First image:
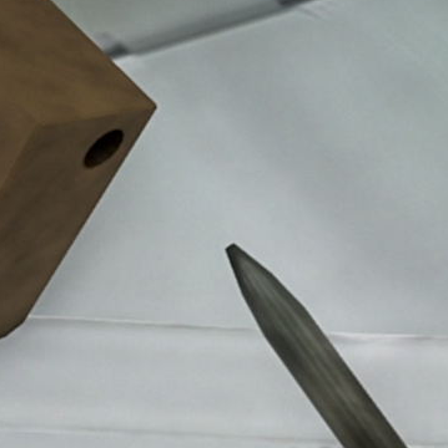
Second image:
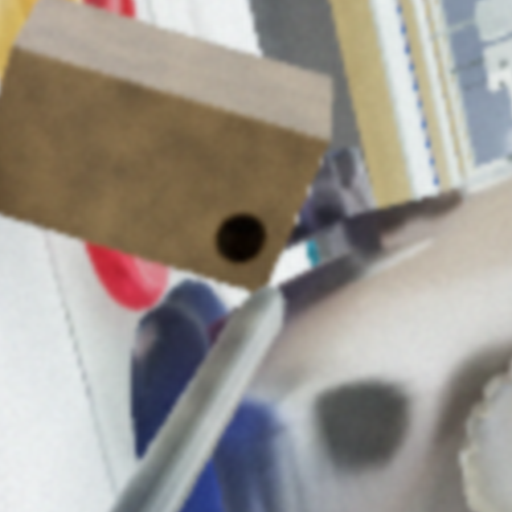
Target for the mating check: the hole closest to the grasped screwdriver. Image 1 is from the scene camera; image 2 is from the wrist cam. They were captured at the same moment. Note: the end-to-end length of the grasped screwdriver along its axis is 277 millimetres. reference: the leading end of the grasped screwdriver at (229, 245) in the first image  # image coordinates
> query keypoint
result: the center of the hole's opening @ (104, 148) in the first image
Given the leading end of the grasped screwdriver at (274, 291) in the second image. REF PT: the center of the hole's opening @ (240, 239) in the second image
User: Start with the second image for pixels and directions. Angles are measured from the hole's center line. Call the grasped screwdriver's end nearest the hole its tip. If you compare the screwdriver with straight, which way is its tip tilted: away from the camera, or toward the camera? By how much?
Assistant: Away from the camera, 4 degrees
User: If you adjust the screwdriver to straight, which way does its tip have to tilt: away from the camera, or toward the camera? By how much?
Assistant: Toward the camera, 4 degrees
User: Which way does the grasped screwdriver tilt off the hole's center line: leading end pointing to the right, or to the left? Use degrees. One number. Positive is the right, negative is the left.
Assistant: 9
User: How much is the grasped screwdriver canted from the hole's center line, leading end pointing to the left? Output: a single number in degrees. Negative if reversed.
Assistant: -9
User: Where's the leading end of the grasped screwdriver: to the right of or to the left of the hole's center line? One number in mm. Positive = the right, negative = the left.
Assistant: 5.6
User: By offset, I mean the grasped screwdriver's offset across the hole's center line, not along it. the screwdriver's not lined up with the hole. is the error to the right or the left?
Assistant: to the right
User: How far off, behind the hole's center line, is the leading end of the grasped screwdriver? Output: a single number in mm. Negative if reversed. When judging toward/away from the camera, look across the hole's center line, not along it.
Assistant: -1.1
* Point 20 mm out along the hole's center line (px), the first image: (199, 247)
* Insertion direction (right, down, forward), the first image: [-0.68, -0.67, 0.29]
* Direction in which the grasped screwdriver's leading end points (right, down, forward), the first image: [-0.57, -0.79, 0.23]
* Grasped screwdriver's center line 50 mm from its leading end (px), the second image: (195, 411)
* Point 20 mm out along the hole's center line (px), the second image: (233, 287)
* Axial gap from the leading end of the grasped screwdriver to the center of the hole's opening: 24.1 mm
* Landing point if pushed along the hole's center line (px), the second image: (279, 232)
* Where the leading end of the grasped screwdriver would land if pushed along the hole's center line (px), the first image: (108, 123)
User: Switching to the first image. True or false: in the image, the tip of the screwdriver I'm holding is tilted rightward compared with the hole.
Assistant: True
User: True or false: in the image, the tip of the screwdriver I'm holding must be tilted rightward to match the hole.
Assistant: False
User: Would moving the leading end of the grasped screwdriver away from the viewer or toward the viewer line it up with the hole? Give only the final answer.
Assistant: Away
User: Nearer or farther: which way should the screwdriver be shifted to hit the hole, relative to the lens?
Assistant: Farther
